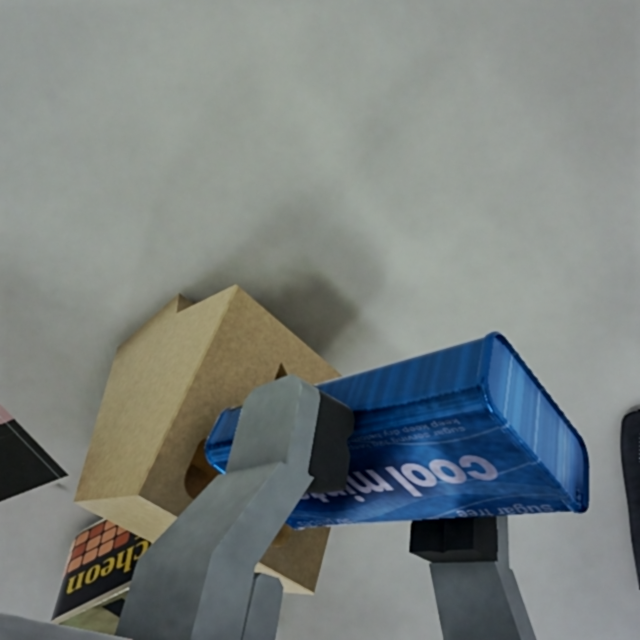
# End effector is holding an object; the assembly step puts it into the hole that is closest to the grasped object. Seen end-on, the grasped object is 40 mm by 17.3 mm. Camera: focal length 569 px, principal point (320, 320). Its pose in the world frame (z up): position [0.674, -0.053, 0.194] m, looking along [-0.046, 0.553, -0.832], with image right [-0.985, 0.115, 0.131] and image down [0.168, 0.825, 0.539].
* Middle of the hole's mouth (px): (245, 492)
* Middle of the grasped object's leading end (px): (264, 469)
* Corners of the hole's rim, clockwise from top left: (204, 429), (302, 494), (284, 552), (178, 490)
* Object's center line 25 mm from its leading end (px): (331, 458)
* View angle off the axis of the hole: 38°
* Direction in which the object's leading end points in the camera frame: [-0.72, 0.28, 0.64]
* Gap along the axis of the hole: 13.2 mm
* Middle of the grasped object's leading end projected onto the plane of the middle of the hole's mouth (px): (234, 473)

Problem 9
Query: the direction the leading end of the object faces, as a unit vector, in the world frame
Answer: [0.72, 0.50, -0.48]

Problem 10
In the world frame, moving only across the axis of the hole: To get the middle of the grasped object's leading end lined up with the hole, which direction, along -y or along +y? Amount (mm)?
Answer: 5.7 mm +y

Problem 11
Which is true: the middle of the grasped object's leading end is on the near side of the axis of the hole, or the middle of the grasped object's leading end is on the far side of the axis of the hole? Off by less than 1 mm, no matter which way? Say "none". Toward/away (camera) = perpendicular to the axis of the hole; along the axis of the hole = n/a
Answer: Near side

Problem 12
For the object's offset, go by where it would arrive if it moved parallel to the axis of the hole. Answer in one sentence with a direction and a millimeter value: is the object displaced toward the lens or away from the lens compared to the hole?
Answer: It is displaced 3.6 mm toward the lens.

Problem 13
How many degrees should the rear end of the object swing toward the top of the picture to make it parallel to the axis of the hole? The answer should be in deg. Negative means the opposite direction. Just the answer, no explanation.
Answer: -1

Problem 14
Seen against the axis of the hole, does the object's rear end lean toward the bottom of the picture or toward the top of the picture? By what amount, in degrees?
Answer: 1° up

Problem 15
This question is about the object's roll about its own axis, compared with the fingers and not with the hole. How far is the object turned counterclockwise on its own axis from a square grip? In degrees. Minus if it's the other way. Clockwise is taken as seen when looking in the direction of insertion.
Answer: -13

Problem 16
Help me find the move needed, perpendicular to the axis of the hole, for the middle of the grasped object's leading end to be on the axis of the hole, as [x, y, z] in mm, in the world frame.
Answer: [-2.1, 5.7, 2.6]

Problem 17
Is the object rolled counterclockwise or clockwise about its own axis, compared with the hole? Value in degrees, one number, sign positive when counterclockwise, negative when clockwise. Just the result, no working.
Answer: -5

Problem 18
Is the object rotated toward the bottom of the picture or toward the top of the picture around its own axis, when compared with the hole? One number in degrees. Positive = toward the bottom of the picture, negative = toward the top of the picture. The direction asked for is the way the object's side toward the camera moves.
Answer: -5

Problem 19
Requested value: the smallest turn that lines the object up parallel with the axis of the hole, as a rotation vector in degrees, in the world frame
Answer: [-1, 1, 0]
